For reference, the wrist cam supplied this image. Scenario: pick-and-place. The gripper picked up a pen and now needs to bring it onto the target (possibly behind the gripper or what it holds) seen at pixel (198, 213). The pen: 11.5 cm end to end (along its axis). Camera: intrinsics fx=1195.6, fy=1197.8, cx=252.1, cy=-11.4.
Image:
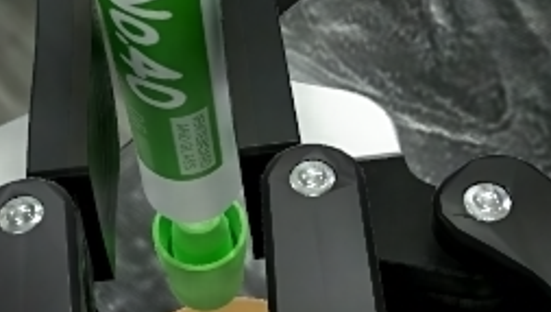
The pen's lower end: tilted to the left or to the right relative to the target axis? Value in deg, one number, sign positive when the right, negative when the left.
1

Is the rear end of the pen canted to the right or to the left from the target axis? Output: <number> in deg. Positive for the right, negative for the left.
-1

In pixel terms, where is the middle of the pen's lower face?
(192, 177)

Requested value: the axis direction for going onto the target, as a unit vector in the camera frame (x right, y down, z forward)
[0.02, 0.62, 0.78]

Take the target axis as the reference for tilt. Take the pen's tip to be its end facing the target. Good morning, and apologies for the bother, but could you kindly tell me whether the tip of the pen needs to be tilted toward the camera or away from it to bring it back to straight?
Toward

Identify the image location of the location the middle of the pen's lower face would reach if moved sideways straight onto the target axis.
(193, 174)

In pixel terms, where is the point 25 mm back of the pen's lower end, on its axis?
(181, 115)

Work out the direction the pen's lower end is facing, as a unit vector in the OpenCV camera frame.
[0.03, 0.54, 0.84]

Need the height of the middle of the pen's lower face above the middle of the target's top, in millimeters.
15.1 mm

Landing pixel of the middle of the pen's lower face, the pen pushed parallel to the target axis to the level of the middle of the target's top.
(197, 216)
